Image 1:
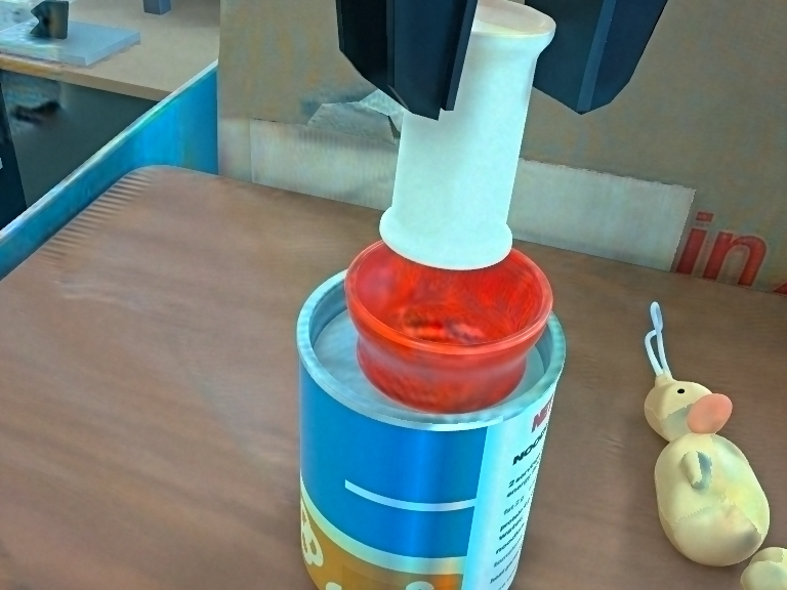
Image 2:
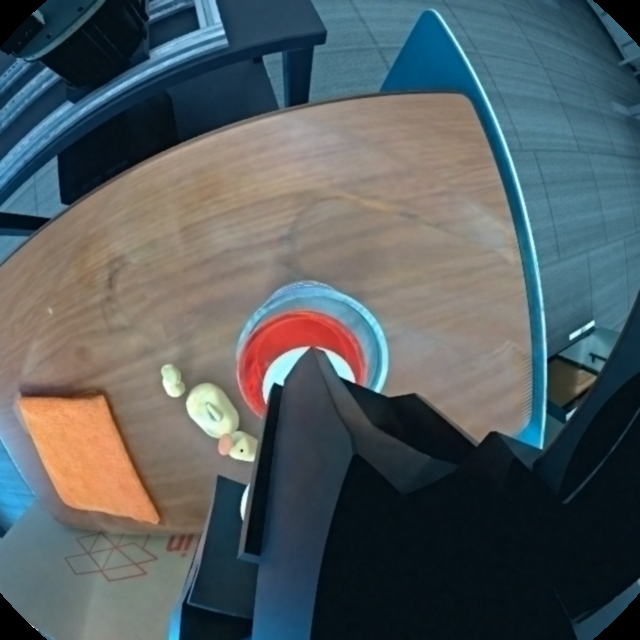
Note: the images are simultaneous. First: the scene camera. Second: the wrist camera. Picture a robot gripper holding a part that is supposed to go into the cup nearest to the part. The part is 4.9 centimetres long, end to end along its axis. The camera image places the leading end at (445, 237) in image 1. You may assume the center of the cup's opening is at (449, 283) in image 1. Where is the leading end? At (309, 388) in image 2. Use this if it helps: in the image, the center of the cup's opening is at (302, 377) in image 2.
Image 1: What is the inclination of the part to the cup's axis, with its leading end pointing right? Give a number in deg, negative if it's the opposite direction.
-3

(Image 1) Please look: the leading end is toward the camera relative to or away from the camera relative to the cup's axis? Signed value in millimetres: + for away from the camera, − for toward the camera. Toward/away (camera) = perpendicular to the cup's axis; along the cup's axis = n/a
0

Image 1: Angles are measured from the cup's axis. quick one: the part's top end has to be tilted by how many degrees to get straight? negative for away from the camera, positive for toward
+5°

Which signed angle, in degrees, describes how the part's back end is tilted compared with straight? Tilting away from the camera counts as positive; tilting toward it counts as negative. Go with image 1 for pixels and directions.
+5°
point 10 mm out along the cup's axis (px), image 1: (453, 246)
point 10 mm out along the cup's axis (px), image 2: (303, 388)
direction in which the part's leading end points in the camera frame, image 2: [-0.08, -0.27, 0.96]
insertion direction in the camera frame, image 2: [-0.08, -0.18, 0.98]
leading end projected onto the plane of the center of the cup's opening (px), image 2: (307, 375)
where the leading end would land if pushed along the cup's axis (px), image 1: (440, 281)

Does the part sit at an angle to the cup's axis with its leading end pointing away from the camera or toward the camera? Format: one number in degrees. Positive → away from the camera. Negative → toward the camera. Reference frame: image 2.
-5

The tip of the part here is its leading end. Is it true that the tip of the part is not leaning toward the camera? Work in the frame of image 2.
No
